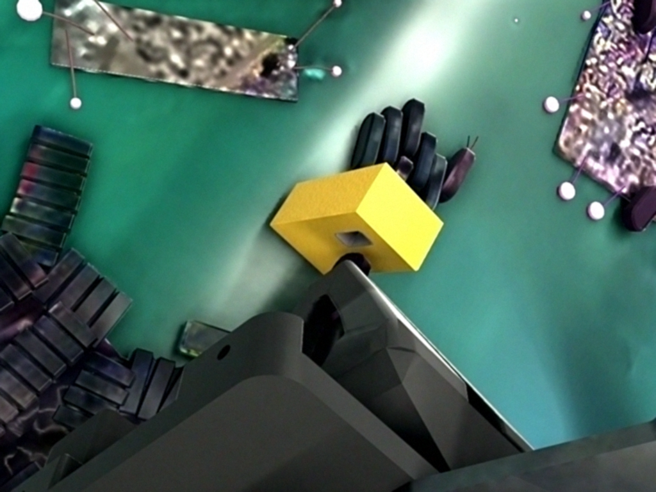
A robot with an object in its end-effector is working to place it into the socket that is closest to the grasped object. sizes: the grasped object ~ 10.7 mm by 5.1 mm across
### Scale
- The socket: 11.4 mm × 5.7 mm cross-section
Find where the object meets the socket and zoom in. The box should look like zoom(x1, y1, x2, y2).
zoom(310, 190, 410, 290)
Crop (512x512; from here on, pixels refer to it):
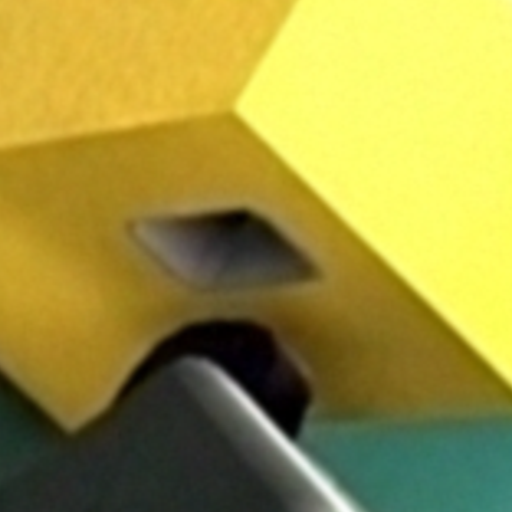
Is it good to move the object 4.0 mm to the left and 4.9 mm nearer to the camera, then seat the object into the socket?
No. Swing the object's rear end 3° to the right and 2° nearer to the camera, pivoting on its leading end. Roll it 7° anticlockwise, as seen from its rear end. Then make that move, and push it straight in.
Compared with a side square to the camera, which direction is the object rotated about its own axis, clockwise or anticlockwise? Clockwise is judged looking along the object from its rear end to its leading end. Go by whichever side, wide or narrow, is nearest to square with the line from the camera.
Clockwise
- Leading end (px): (258, 338)
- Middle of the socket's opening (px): (223, 250)
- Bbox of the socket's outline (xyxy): [124, 208, 325, 290]
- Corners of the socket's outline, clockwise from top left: (124, 224), (254, 208), (325, 277), (194, 290)
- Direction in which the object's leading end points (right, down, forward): [0.53, -0.77, 0.37]
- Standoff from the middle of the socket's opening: 1.1 mm
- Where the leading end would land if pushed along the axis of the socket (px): (267, 322)
